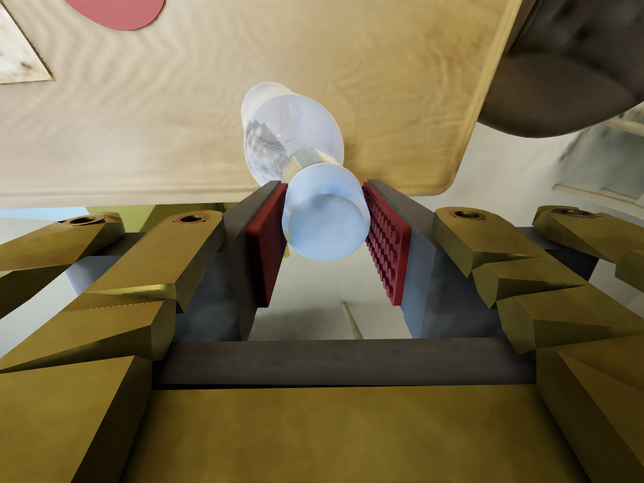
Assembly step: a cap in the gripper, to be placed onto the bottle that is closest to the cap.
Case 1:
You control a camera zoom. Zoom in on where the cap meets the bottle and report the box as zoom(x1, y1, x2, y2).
zoom(250, 120, 390, 260)
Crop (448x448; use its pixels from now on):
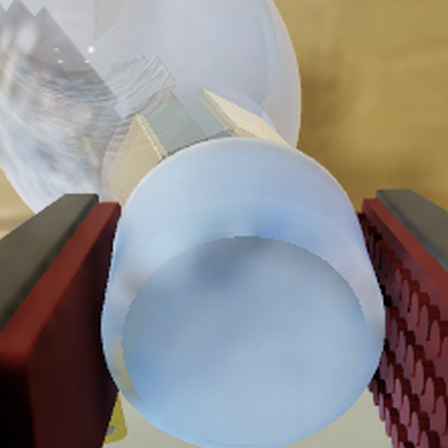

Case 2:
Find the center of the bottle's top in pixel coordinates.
(226, 226)

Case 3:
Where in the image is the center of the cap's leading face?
(237, 256)

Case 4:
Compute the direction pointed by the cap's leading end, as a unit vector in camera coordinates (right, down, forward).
[-0.02, -0.58, 0.81]

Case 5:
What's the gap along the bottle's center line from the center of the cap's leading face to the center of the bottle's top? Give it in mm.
5 mm

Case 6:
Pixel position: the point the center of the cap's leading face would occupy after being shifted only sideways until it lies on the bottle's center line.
(236, 243)

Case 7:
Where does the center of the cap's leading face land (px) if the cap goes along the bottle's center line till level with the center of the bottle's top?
(227, 239)

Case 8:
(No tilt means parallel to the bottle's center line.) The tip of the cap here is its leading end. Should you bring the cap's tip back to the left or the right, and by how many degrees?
The left, 13°

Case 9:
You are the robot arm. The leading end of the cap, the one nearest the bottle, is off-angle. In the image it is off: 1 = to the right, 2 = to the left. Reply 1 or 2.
1

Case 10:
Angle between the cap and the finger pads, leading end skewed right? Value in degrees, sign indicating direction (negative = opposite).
-1

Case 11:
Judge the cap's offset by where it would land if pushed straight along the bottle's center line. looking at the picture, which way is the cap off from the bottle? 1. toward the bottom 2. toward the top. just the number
1

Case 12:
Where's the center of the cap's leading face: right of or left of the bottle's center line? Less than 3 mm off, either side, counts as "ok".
ok

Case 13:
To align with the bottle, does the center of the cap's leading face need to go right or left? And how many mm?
0 mm

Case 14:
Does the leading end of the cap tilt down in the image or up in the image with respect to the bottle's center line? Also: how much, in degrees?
up, 1°
